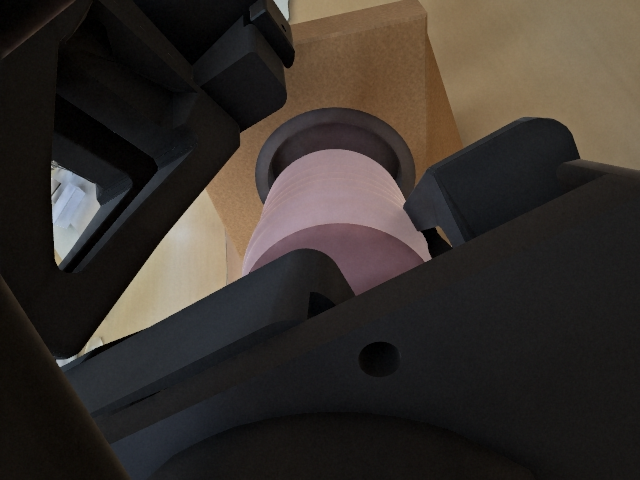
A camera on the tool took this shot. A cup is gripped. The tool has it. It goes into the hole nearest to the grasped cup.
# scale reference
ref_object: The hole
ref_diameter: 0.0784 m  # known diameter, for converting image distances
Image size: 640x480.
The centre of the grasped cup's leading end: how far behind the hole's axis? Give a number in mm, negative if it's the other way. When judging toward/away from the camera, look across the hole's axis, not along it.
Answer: 8
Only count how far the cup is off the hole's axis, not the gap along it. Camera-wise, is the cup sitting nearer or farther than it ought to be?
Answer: farther
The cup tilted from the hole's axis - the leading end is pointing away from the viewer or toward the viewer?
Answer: Away
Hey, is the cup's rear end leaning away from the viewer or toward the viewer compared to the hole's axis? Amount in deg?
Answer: 22° toward
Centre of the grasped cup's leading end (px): [334, 220]
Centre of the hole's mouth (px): [334, 184]
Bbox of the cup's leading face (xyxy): [265, 148, 404, 282]
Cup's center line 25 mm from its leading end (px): [334, 235]
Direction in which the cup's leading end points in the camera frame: [0.04, -0.36, 0.93]
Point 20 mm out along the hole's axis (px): [333, 205]
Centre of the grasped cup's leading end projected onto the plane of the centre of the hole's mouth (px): [334, 196]
